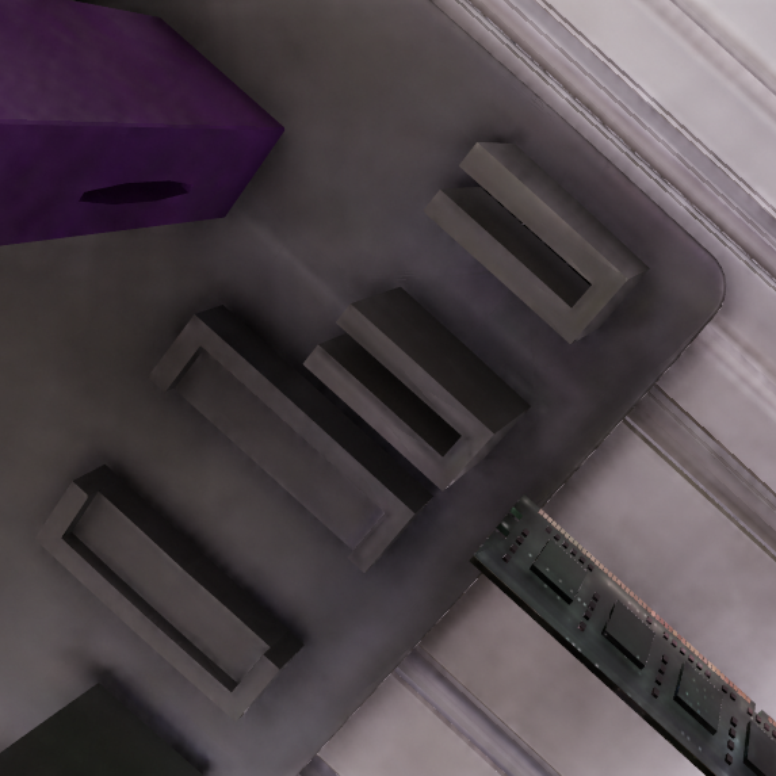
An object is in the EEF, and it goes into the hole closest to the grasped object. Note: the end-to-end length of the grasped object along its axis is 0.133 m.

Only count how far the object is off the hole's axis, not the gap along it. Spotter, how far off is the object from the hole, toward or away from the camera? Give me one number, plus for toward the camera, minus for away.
+5 mm
